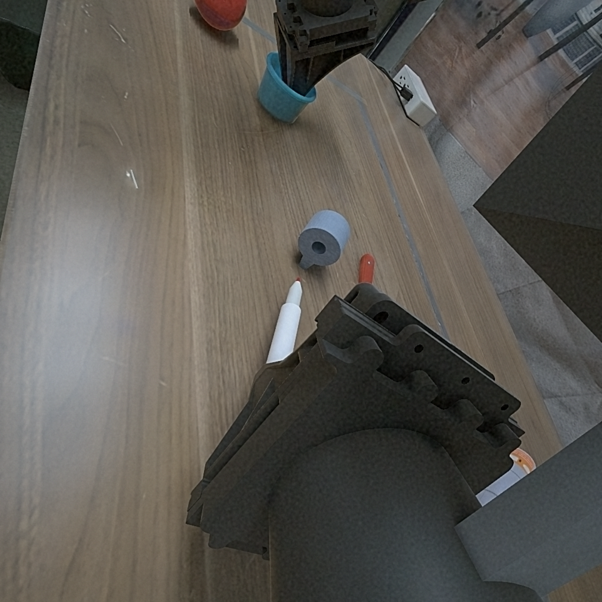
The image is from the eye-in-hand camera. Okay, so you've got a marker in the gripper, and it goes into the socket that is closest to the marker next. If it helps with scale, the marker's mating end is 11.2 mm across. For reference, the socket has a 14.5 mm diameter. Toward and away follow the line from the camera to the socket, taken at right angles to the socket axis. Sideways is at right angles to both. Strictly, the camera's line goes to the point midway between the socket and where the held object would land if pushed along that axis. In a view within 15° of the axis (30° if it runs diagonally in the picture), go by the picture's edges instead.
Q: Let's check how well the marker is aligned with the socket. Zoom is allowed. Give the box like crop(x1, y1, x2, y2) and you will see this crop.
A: crop(250, 230, 350, 330)
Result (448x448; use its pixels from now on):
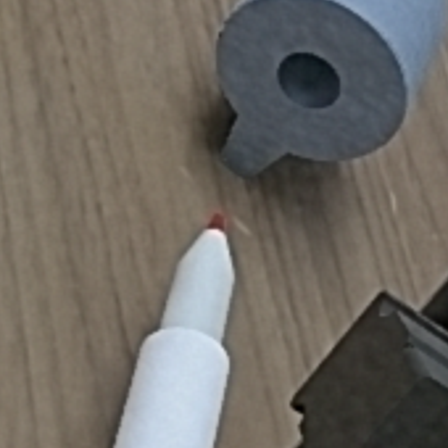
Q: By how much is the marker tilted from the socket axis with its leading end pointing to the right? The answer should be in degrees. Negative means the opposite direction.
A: -12
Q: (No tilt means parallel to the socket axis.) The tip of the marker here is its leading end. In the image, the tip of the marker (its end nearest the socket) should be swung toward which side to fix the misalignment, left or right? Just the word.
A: right
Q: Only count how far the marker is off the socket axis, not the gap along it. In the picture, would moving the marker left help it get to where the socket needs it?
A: No
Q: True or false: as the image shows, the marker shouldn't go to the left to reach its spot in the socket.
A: True
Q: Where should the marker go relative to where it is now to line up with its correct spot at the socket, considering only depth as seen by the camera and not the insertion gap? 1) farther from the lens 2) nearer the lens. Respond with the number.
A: 2
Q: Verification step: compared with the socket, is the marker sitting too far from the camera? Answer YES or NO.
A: YES
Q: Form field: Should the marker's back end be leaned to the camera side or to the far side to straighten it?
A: The back end should be leaned 7° to the far side.
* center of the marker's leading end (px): x=219, y=214
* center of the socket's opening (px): x=308, y=80
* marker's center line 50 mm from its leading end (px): x=173, y=408
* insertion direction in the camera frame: [0.37, -0.69, 0.62]
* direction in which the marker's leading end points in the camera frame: [0.15, -0.71, 0.68]
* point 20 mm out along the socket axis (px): x=276, y=136
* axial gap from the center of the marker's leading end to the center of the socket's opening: 43.7 mm
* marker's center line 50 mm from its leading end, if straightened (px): x=108, y=399
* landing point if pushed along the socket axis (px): x=295, y=87
